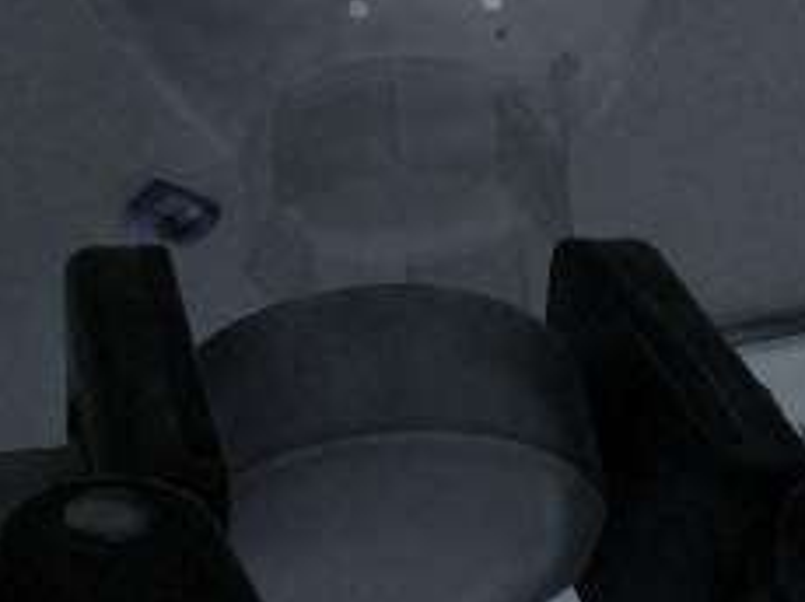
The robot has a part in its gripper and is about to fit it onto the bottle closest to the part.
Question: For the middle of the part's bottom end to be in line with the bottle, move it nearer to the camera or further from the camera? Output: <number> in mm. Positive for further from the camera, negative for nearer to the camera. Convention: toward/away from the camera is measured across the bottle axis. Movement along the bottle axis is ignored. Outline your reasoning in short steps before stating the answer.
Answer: Leading end at (362, 403), bottle at (405, 257)
Gap along the axis ≈ 15.6 mm
Pushed straight on, it lands at (357, 224)
Its miss has a component of 34.5 px nearer to the camera
Scale that way ≈ 8.29 px/mm
Offset = 34.5 / 8.29 = 4.2 mm
Answer: 4.2
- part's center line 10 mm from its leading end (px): (382, 528)
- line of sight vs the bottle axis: 53°
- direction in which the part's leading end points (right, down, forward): [-0.02, -0.79, 0.61]
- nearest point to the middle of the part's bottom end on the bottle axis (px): (412, 435)
